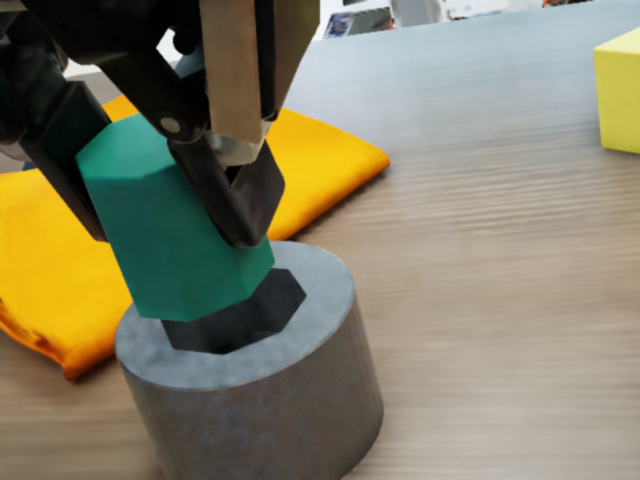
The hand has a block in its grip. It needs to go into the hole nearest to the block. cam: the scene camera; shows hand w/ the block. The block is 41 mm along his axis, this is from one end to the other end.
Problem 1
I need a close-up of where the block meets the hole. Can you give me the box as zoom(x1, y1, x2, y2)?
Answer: zoom(20, 110, 390, 480)
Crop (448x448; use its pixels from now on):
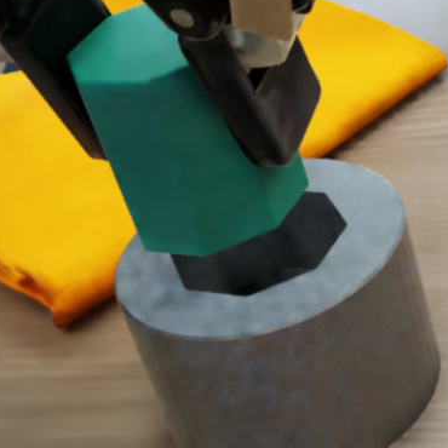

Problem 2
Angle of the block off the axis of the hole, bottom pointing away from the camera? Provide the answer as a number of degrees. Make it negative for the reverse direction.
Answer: 1

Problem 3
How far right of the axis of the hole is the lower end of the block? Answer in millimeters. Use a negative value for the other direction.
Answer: -5

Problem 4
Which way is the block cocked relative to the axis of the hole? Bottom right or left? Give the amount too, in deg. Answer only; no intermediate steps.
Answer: right, 1°

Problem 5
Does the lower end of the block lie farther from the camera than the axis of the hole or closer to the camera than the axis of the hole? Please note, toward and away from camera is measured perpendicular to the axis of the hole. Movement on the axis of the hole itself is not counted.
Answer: closer
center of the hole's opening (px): (257, 239)
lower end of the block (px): (220, 201)
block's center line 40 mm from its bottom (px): (160, 36)
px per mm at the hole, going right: 4.6
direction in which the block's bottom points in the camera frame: [0.23, 0.82, 0.52]
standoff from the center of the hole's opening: 14 mm
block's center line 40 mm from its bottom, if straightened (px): (163, 34)
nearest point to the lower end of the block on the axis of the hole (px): (241, 187)
